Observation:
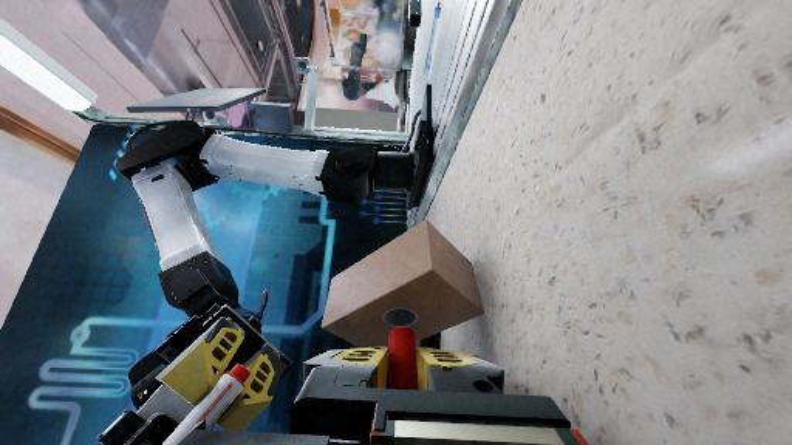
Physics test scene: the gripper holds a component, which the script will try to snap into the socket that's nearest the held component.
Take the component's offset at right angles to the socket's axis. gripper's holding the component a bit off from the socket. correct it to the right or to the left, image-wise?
to the left
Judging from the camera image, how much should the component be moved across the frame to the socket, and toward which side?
2 mm toward the left
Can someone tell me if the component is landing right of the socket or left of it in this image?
It's landing right of it.
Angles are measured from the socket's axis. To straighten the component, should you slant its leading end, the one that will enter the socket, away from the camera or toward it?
toward
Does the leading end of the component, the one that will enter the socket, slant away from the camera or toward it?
away
